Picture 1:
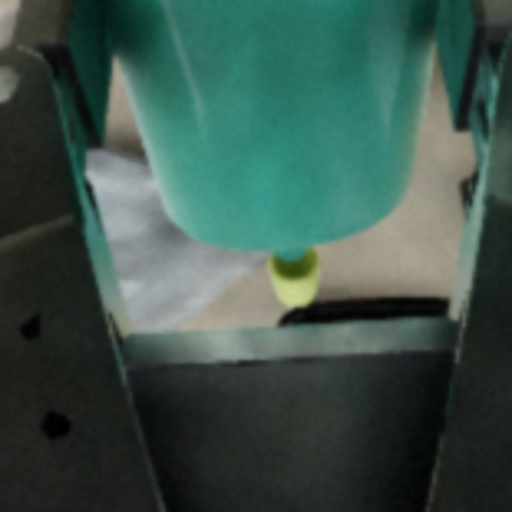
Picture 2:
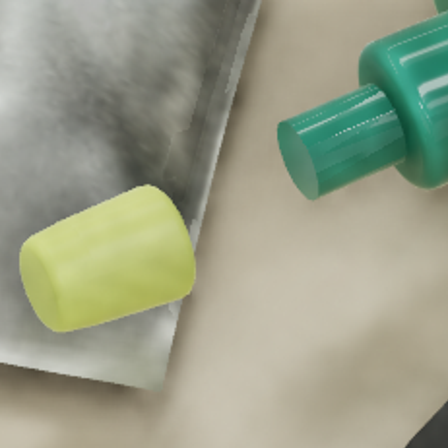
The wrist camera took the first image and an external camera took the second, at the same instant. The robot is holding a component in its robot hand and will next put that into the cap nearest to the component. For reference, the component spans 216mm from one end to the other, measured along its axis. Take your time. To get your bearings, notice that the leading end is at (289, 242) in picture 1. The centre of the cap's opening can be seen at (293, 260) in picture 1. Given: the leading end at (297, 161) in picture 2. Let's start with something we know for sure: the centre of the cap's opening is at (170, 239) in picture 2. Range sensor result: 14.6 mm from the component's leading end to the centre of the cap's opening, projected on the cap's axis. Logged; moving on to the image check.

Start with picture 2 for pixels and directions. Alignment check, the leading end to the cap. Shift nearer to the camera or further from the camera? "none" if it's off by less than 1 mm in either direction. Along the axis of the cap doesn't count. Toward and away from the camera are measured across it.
Further

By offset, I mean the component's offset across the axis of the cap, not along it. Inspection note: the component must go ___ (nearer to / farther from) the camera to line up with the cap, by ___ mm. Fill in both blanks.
Farther from, 2.8 mm

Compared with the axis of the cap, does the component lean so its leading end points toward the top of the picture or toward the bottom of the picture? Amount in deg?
Down, 3 deg

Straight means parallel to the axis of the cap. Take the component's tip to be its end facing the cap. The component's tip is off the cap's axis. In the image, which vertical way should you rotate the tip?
Up
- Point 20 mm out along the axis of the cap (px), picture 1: (288, 212)
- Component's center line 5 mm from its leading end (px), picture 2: (341, 142)
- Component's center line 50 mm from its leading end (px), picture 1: (280, 114)
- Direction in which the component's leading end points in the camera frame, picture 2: [-0.88, 0.40, -0.24]
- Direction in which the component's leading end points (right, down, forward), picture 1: [0.02, 0.43, 0.90]
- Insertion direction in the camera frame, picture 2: [-0.88, 0.35, -0.34]

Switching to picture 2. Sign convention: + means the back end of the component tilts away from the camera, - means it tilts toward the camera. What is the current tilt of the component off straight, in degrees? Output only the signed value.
-5
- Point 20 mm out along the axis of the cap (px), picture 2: (342, 176)
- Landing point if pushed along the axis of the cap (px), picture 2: (169, 207)
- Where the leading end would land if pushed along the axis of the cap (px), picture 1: (293, 276)

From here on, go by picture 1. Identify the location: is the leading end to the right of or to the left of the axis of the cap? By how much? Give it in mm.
Left, 0.5 mm
